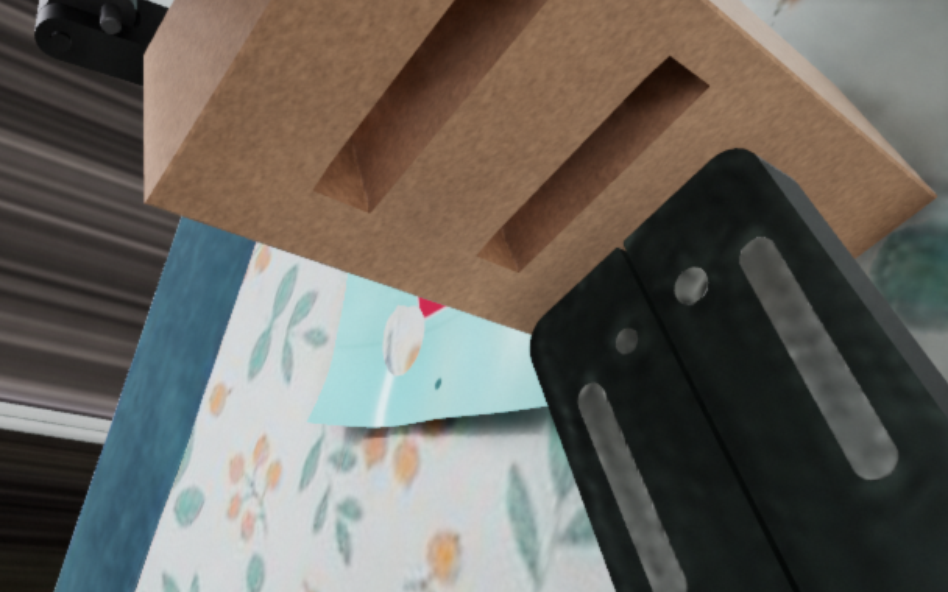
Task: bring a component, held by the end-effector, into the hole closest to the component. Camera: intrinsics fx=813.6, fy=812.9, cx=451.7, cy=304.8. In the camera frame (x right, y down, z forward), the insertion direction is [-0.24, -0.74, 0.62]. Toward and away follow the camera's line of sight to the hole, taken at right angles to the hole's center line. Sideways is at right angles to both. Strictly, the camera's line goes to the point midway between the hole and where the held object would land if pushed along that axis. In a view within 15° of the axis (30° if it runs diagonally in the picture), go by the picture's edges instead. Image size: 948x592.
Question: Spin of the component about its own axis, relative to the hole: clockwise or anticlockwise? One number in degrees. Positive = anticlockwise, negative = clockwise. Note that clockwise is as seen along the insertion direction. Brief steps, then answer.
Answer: Across its leading end, its midline runs from [552, 335] to [748, 157]
Matched to the hole, that would run from [550, 334] to [750, 158]
So it's rolled about 1° anticlockwise
=> 1
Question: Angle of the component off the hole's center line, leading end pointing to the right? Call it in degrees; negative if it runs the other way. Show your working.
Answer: Leading end at [641, 253]
50 mm back along its center line: [755, 469]
If it were straight, that would be at [759, 468]
The difference has a component of 3.5 px to the left
At about 6.27 px/mm, that's 3.5 / 6.27 = 0.6 mm
Its tail end leans asin(0.6 / 50) = 1° that way, so its leading end points to the right
=> 1
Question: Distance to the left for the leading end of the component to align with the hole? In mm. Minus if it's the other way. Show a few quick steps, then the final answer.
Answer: Leading end at [641, 253], hole at [585, 175]
Gap along the axis ≈ 25.7 mm
Pushed straight in, it lands at [597, 172]
Its miss has a component of 12.1 px to the right
Scale that way ≈ 4.62 px/mm
Offset = 12.1 / 4.62 = 2.6 mm
=> 2.6
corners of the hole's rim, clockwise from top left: [668, 54], [710, 86], [518, 273], [474, 255]
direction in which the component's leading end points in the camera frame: [-0.23, -0.75, 0.62]
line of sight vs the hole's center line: 47°
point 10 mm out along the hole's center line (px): [601, 205]
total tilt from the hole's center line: 1°
